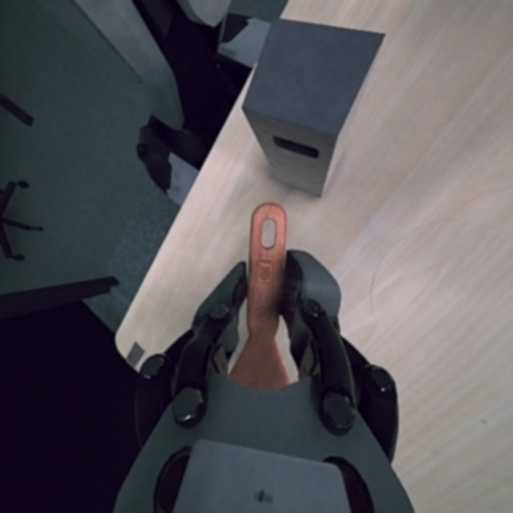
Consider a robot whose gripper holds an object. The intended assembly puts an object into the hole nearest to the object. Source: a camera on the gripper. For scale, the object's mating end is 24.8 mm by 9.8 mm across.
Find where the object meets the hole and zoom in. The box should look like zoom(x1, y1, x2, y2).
zoom(180, 90, 410, 320)
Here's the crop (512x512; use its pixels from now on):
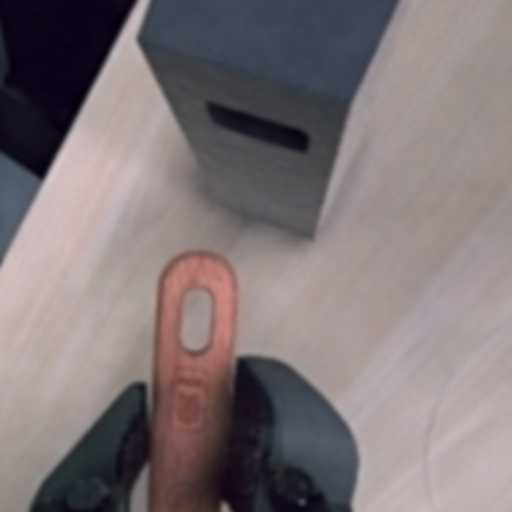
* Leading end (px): [200, 251]
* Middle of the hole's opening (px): [257, 128]
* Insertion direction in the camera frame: [0.39, -0.90, -0.19]

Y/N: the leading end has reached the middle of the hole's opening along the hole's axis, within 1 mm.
No
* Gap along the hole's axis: 31.1 mm
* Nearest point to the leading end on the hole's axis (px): [206, 247]
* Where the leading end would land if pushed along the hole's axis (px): [244, 148]

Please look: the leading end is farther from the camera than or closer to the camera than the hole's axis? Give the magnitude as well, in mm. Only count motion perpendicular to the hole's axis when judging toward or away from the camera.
15.2 mm farther

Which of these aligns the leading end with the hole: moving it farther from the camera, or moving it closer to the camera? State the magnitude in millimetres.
15.2 mm closer

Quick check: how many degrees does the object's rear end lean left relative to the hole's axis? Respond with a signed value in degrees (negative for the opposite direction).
-19.7

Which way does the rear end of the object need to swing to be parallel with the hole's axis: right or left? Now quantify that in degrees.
19.7 deg left

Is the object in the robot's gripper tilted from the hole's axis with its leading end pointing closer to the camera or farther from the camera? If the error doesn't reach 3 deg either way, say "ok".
ok

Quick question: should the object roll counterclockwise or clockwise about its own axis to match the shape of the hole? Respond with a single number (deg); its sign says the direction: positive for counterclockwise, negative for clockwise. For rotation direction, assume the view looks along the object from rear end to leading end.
13.9
